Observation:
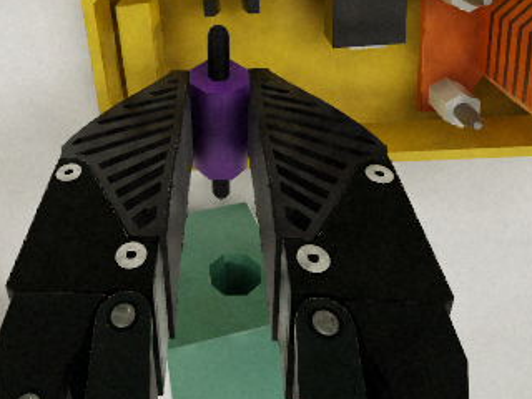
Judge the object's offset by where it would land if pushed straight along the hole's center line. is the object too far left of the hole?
yes
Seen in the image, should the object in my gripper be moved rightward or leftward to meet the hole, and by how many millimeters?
Rightward, 2.4 mm
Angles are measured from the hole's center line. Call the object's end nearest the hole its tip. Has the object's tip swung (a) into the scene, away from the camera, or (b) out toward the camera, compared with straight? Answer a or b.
a
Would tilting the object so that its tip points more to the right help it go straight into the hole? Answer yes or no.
yes
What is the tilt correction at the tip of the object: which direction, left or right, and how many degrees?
Right, 2.6°
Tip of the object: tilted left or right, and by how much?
Left by 2.6°
